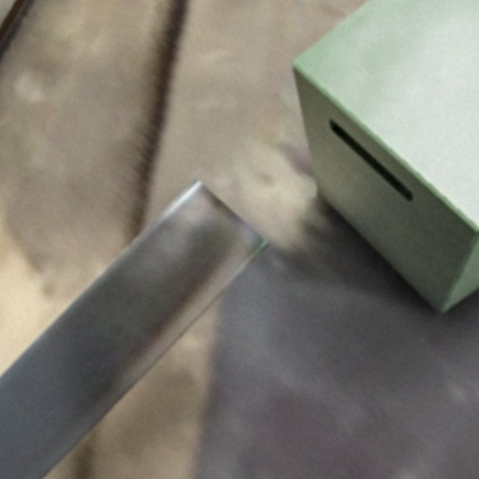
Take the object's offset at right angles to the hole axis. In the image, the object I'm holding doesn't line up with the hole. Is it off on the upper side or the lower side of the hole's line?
upper

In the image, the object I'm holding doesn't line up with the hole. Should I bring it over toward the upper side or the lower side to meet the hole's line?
lower

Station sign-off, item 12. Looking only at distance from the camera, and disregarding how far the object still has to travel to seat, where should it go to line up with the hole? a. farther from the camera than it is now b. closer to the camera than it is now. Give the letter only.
a

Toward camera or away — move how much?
2 mm away from the camera.

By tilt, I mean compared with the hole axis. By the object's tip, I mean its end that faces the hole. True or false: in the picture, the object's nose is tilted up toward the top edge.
True

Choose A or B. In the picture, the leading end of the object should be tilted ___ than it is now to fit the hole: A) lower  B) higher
A

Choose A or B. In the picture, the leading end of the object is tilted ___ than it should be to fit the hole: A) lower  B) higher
B
